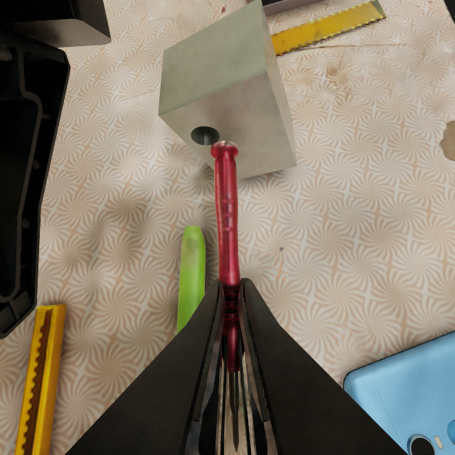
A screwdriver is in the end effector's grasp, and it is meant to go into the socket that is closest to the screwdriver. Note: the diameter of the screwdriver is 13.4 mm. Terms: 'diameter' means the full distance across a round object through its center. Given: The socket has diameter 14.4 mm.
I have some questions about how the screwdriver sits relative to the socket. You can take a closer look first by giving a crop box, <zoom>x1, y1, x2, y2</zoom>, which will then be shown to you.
<zoom>160, 80, 340, 260</zoom>
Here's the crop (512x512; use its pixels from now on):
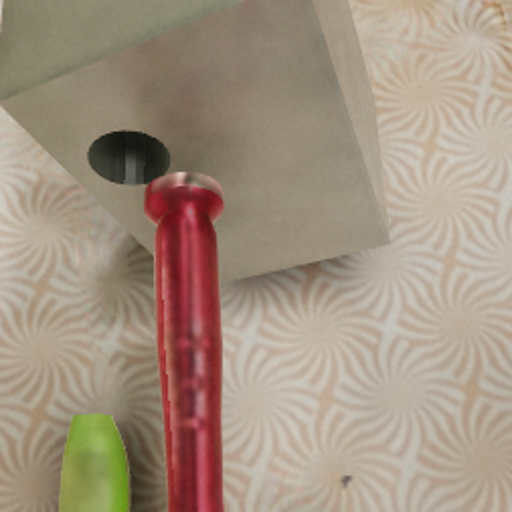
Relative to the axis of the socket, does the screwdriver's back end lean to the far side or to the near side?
Far side
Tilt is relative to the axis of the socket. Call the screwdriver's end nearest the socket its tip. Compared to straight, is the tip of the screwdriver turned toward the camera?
Yes
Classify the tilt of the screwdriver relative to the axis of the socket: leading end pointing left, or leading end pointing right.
Left
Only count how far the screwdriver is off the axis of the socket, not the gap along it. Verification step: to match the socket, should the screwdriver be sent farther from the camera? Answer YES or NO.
YES
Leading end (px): [183, 190]
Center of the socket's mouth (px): [129, 159]
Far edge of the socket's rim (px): [130, 185]
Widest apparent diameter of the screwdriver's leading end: 80 px
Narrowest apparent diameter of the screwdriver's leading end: 46 px
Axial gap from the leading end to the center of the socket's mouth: 8.1 mm
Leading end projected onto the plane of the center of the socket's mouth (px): [182, 149]
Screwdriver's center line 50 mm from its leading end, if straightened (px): [186, 484]
